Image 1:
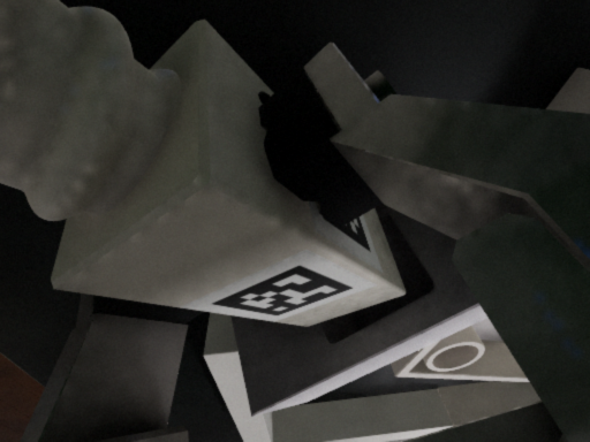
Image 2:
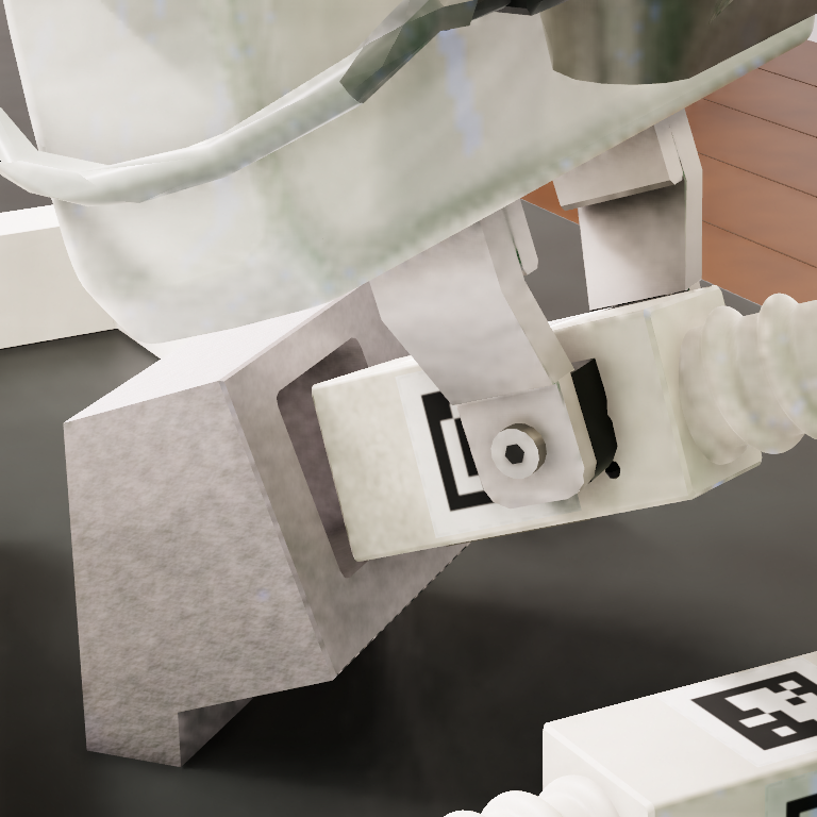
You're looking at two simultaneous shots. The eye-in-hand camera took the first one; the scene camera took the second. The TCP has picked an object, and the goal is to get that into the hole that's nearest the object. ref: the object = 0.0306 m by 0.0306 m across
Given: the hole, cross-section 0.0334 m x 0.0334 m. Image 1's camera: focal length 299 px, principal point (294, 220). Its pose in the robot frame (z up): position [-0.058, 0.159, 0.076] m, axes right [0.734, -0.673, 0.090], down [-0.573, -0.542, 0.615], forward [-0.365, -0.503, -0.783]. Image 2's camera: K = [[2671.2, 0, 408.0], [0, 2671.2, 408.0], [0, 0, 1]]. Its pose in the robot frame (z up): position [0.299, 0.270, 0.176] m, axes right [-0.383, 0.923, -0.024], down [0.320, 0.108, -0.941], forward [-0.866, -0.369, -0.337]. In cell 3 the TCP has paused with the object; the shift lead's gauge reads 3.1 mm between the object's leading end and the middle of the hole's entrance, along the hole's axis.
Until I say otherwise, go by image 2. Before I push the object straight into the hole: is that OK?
Not yet. Tilt the object's tail end 3° away from the camera, pivoting on its leading end. Twist it 10° counterclockwise, as seen from its tail end. Move the object 1.5 mm up in the image and 2.3 mm towards the camera. Then slide it straight in.

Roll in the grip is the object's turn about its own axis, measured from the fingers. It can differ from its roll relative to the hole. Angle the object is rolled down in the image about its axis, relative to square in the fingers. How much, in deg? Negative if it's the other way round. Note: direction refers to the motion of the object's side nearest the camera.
-8
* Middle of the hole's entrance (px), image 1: (352, 265)
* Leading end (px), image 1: (339, 260)
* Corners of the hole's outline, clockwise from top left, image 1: (292, 249), (373, 190), (437, 288), (329, 346)
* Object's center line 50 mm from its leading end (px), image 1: (201, 186)
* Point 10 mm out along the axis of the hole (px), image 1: (335, 258)
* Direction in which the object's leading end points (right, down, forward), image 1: [0.57, 0.34, 0.75]
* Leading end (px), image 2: (374, 458)
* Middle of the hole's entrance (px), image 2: (350, 455)
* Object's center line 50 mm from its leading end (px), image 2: (637, 403)
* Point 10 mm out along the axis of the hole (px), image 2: (401, 442)
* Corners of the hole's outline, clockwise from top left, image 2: (273, 395), (356, 334), (421, 510), (344, 582)
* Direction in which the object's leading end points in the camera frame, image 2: [-0.84, 0.19, 0.51]
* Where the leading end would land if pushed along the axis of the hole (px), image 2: (359, 462)
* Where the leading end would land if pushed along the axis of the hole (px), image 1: (344, 262)

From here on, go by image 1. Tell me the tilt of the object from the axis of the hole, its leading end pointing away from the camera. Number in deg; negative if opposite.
1
